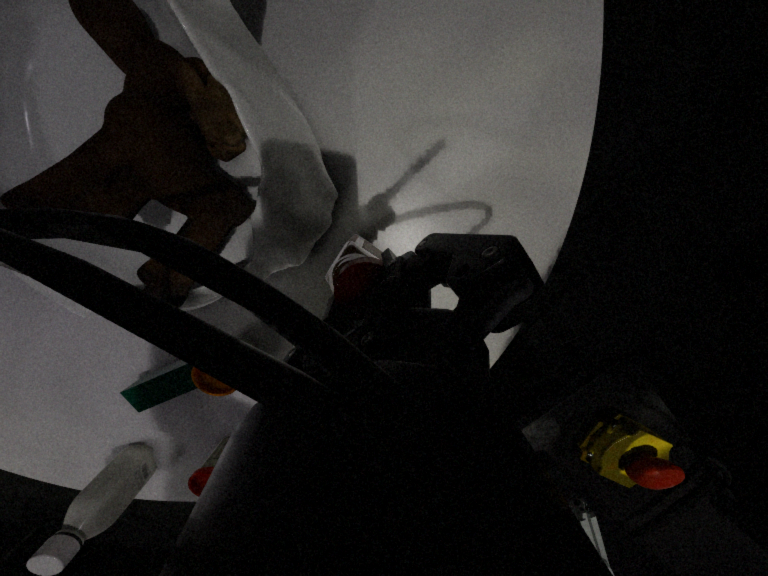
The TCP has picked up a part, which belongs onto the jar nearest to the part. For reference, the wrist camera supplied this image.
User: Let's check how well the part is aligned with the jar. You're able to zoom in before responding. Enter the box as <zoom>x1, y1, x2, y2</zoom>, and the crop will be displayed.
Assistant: <zoom>300, 220, 440, 360</zoom>
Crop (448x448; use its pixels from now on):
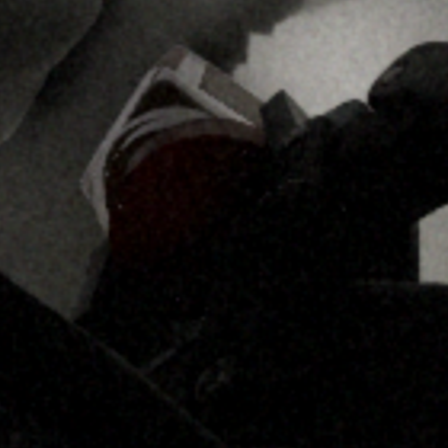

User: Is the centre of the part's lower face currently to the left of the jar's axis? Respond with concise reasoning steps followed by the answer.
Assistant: Leading end at (212, 211), jar at (172, 196)
Gap along the axis ≈ 10.7 mm
Pushed straight on, it lands at (213, 198)
Its miss has a component of 41.2 px to the right
Scale that way ≈ 4.18 px/mm
Offset = 41.2 / 4.18 = 9.9 mm
Answer: No

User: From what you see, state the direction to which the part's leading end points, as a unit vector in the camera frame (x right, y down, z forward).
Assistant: [-0.05, -0.38, 0.92]

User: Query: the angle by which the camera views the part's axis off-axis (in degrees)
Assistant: 22°

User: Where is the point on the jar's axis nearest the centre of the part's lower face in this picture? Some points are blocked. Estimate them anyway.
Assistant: (169, 208)
